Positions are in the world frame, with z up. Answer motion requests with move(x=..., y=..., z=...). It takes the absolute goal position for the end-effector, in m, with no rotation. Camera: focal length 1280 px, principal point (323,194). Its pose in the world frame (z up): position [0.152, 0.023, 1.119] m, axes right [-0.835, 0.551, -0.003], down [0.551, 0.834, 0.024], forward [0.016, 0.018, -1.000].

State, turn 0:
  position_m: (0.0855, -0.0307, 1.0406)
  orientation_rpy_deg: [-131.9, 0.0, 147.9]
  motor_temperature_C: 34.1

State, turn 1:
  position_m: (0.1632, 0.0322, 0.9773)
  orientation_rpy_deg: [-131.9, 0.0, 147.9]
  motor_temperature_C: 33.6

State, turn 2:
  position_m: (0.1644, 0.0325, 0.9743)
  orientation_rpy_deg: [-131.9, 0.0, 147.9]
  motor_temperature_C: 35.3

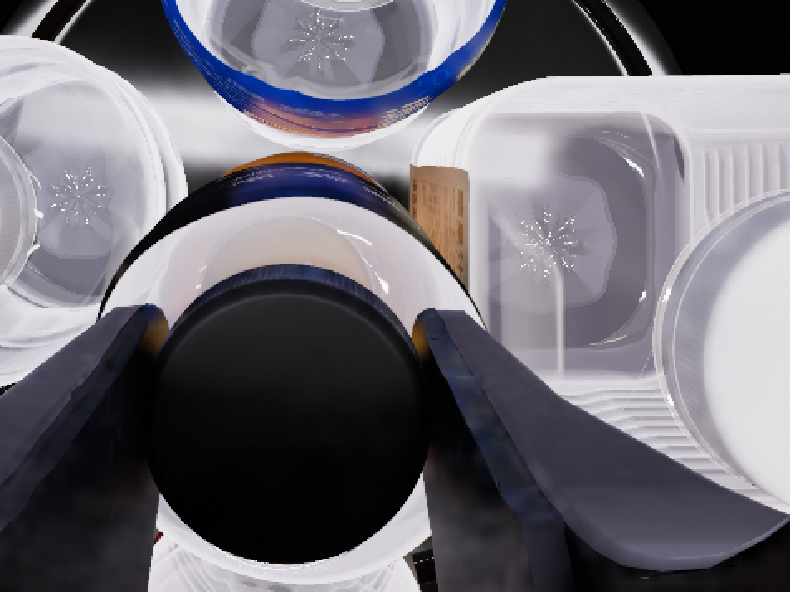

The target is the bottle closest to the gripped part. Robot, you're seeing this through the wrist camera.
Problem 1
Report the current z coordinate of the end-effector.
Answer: 0.9743 m
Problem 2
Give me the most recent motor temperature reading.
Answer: 35.3 C
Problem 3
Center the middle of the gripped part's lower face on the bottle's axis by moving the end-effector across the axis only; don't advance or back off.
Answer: move(x=0.1699, y=0.0390, z=0.9743)
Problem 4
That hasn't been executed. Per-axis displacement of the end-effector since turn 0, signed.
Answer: (0.0789, 0.0632, -0.0663)
